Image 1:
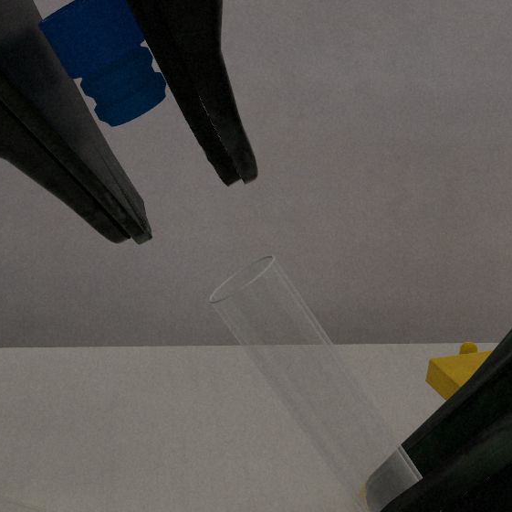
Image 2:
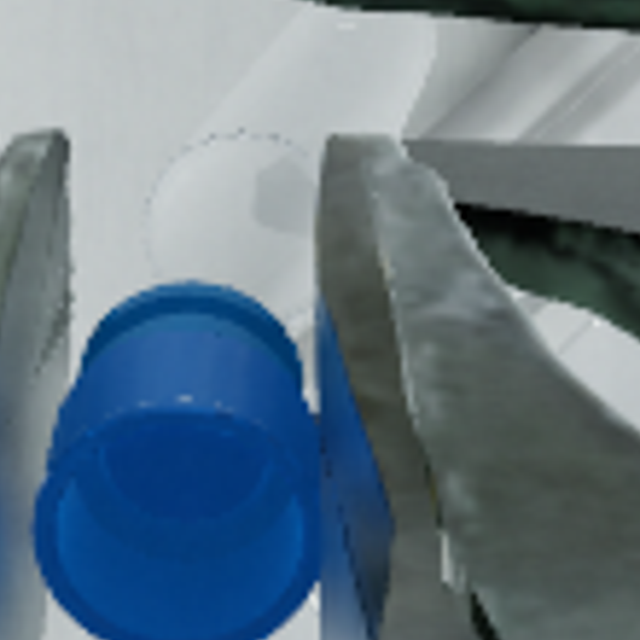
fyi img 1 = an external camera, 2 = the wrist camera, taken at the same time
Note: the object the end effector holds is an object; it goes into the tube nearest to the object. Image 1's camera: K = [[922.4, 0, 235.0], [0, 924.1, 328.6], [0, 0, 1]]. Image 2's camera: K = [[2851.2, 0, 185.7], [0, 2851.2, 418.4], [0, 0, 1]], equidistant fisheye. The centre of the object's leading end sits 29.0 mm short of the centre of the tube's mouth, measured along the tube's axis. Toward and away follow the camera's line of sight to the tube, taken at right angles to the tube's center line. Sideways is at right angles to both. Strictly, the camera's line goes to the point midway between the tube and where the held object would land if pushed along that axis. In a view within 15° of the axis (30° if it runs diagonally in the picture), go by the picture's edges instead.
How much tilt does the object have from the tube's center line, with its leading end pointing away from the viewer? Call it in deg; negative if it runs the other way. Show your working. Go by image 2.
Leading end at (192, 371)
10 mm back along its center line: (184, 466)
If it were straight, that would be at (156, 431)
The difference has a component of 18.0 px away from the viewer
At about 20.61 px/mm, that's 18.0 / 20.61 = 0.9 mm
Its tail end leans asin(0.9 / 10) = 5° that way, so its leading end points toward the viewer
So: -5
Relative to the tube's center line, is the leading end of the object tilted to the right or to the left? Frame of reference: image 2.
left
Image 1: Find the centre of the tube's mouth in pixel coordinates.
(241, 278)
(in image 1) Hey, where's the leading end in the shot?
(137, 110)
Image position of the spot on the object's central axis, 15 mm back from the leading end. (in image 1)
(84, 13)
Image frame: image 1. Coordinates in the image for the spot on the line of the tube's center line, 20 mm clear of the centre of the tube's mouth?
(165, 168)
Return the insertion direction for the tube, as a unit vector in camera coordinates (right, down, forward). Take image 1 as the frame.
[0.56, 0.79, 0.24]
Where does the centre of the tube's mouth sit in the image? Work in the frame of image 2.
(244, 232)
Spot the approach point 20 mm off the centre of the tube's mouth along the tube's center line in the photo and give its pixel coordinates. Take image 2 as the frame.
(189, 320)
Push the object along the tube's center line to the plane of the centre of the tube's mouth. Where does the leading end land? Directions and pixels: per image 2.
(271, 235)
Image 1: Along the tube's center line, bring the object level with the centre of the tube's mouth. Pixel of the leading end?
(249, 272)
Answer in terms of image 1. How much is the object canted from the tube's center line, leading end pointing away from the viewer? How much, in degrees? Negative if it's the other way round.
11
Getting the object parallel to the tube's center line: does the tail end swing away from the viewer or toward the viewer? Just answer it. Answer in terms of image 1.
away
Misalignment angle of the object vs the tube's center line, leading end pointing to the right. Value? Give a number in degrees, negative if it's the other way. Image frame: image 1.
-6
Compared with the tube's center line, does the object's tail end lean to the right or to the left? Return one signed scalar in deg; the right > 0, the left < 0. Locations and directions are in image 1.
6
